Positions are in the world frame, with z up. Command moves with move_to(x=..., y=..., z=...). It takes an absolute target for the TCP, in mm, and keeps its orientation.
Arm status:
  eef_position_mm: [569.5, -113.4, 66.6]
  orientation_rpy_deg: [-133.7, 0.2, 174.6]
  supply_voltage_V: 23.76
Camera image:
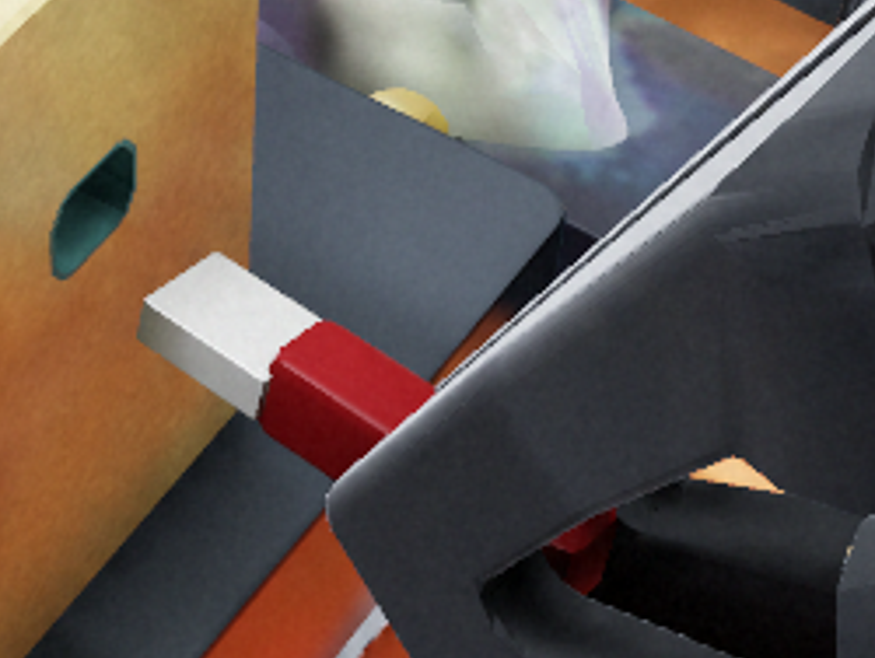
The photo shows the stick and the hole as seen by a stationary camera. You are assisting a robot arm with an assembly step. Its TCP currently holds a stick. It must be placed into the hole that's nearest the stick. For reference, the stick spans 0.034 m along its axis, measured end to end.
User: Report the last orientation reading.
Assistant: [-133.7, 0.2, 174.6]

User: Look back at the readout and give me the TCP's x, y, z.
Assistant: [569.5, -113.4, 66.6]
